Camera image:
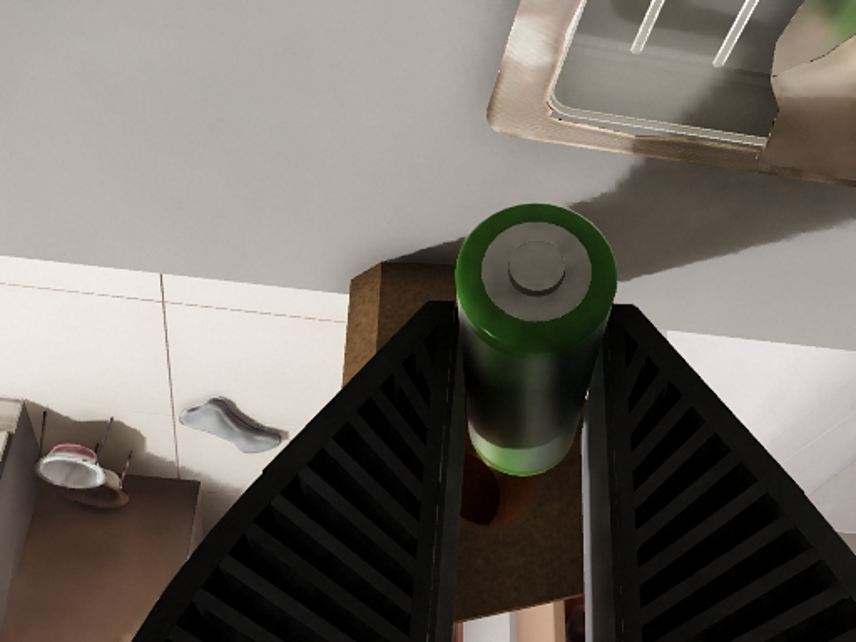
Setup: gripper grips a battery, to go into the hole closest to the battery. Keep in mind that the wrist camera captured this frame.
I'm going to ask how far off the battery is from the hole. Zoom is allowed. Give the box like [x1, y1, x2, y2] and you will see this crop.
[330, 200, 720, 590]
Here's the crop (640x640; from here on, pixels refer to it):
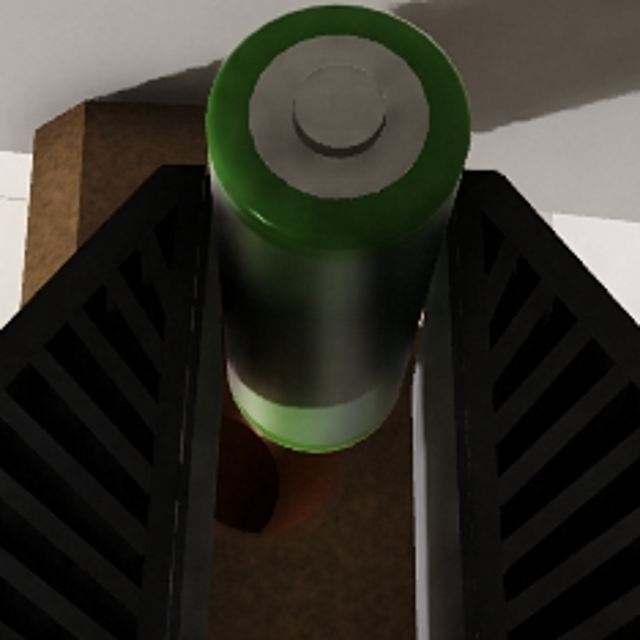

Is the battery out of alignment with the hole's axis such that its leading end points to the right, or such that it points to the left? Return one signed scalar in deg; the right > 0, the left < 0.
10

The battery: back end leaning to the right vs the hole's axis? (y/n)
No

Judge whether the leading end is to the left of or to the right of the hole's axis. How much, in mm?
0 mm

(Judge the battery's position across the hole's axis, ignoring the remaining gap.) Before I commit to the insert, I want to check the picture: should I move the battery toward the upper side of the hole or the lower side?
Move it toward the lower side in the picture.

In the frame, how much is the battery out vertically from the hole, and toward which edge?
4 mm, toward the top edge

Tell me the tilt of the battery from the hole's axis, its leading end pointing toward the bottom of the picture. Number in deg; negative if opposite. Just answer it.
6

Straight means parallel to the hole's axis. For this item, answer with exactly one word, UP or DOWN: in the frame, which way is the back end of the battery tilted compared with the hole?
UP
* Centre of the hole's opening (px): (258, 450)
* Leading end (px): (314, 368)
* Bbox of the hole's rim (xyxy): [178, 370, 336, 532]
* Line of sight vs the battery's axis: 16°
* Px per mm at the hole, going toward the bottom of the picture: 10.7

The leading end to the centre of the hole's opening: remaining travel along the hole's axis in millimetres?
Hard to tell from nearly end-on: probably 16 to 32 mm. A look from the side would help.
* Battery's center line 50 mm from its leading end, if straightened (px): (514, 204)
